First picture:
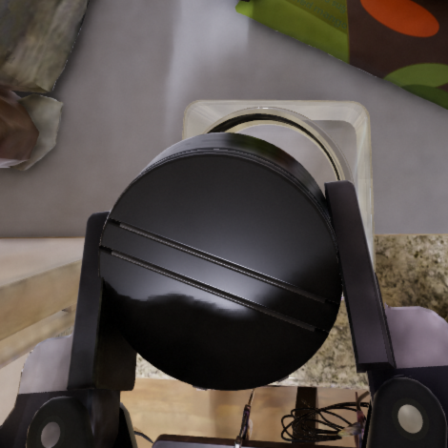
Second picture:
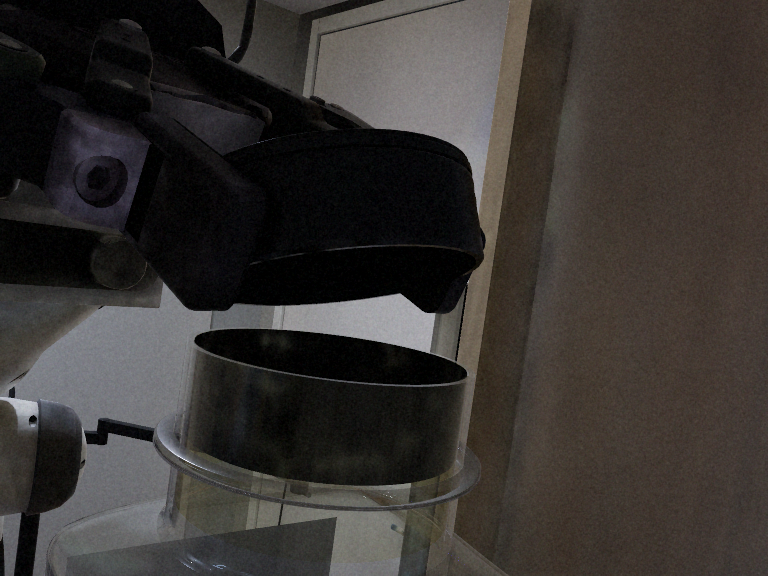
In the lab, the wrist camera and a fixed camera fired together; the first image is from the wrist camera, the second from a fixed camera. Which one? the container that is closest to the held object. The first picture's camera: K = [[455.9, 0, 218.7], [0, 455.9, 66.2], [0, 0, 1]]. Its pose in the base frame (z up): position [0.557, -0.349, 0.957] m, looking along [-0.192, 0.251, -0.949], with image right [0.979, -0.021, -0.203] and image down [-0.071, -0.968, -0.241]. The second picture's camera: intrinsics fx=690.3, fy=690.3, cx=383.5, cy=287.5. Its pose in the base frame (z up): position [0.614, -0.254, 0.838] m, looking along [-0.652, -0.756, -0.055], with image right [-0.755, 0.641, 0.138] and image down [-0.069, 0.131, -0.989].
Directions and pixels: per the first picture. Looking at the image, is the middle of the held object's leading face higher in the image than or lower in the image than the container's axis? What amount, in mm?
lower, 10.0 mm
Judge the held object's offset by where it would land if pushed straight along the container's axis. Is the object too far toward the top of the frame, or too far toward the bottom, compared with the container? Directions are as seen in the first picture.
Too far toward the bottom
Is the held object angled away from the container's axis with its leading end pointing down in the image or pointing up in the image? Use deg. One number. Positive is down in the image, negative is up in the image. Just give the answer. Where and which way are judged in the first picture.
-19
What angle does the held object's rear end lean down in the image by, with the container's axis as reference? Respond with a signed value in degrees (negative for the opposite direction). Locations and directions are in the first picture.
+19
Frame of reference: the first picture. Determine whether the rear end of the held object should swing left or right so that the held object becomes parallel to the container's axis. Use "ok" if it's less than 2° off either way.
left
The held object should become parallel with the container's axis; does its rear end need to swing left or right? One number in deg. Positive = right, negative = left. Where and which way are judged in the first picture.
-3
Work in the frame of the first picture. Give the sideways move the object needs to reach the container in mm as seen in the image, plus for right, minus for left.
+7.0 mm
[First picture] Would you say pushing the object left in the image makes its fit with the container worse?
Yes
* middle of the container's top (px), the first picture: (257, 195)
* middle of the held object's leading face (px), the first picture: (226, 235)
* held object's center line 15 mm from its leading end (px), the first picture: (218, 264)
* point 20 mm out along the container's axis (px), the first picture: (248, 197)
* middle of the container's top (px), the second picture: (333, 352)
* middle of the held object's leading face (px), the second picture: (342, 280)
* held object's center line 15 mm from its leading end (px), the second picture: (334, 206)
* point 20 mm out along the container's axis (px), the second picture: (348, 241)
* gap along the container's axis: 12.4 mm
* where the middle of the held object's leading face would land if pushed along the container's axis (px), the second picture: (333, 342)
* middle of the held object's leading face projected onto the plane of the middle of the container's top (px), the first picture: (234, 230)
